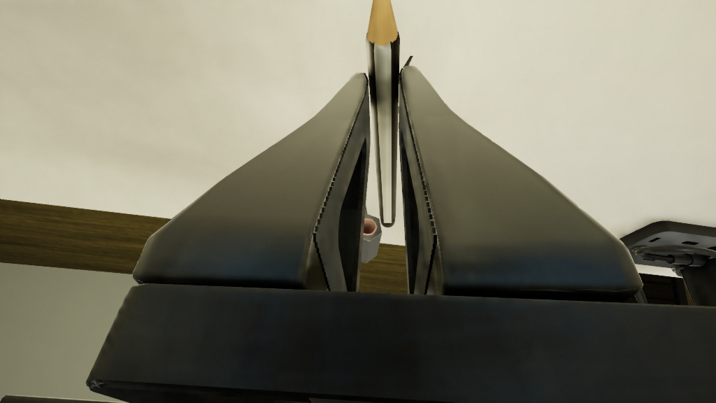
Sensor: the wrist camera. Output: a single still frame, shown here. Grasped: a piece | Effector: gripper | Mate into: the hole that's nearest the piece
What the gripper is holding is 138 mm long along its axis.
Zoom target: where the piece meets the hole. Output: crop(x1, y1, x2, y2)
crop(340, 190, 440, 290)
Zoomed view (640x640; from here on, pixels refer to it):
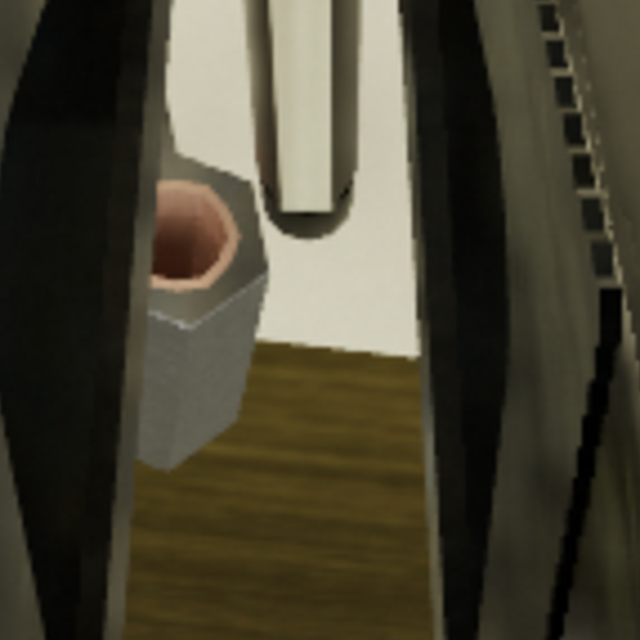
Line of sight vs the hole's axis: 26°
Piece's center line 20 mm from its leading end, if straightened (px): (337, 79)

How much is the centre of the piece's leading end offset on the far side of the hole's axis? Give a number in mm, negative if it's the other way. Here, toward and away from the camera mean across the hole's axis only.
4

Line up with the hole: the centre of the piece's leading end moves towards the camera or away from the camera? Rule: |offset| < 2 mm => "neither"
Towards
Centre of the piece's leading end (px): (307, 201)
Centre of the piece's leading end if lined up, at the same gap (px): (177, 223)
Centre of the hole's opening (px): (176, 234)

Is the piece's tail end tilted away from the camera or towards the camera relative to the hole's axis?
Towards

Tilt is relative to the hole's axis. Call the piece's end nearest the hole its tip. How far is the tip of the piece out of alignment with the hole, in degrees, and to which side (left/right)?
6 degrees, right

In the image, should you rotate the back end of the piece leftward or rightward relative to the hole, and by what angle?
Rightward, 6°
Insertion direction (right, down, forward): [-0.04, 0.50, 0.87]
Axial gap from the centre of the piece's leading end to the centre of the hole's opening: 2 mm
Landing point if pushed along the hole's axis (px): (305, 212)
